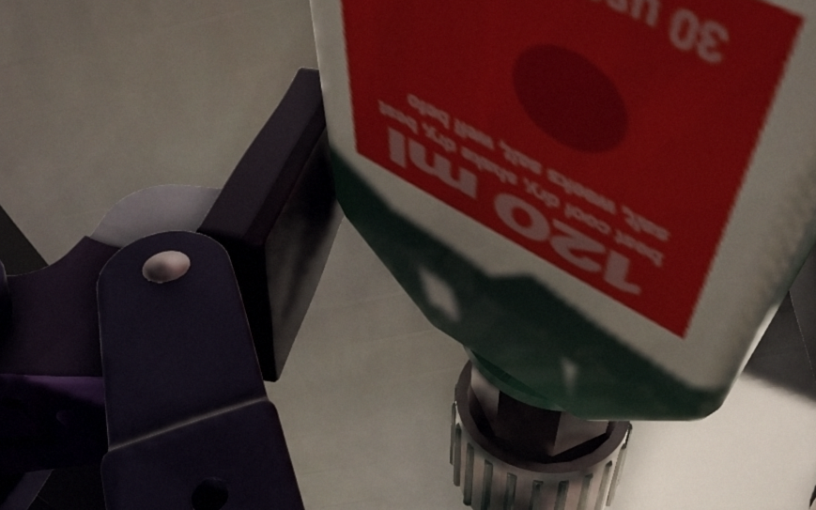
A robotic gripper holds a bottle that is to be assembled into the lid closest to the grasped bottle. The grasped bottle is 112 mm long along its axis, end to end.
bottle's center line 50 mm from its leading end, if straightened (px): (580, 147)
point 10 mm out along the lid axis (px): (549, 359)
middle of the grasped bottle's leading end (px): (546, 383)
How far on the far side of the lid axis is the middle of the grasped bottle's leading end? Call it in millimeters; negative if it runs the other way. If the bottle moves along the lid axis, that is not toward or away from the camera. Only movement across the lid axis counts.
-2
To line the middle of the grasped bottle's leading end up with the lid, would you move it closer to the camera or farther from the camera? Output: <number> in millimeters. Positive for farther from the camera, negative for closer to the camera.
2
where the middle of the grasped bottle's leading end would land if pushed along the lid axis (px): (543, 405)
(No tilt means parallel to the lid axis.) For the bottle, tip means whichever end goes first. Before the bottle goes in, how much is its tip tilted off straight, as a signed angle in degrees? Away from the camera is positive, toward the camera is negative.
+10°
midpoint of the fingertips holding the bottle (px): (575, 137)
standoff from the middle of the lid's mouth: 6 mm
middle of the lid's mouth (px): (544, 397)
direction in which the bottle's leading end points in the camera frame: [-0.07, 0.68, 0.73]
